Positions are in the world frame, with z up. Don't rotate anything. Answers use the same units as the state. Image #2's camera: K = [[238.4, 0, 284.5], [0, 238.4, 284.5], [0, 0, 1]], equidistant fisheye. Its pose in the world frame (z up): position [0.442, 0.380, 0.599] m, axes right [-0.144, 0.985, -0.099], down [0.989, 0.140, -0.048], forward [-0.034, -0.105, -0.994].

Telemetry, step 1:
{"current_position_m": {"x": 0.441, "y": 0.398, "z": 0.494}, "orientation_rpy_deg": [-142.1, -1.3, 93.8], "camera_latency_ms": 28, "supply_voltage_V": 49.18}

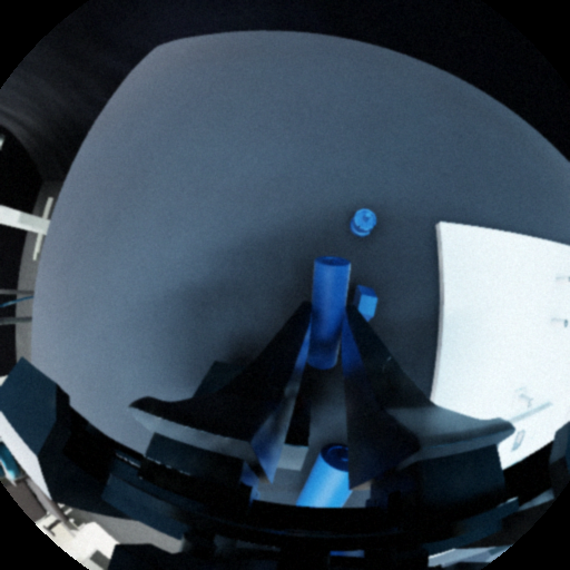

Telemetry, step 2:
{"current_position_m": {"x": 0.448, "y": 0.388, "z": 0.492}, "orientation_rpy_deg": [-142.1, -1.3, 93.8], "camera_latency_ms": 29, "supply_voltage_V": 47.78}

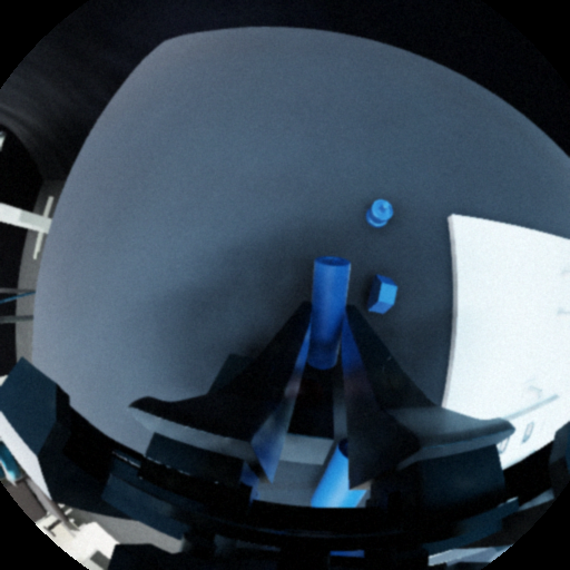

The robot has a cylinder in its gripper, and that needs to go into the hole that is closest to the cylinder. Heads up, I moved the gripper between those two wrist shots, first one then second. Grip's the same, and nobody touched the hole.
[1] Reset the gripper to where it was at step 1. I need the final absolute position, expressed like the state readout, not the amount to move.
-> {"x": 0.441, "y": 0.398, "z": 0.494}

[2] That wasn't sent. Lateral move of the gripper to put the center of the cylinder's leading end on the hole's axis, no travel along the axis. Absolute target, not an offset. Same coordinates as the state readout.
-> {"x": 0.450, "y": 0.383, "z": 0.496}

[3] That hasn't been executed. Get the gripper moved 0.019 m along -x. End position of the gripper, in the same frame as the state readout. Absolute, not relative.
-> {"x": 0.429, "y": 0.388, "z": 0.492}

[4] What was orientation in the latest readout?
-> [-142.1, -1.3, 93.8]
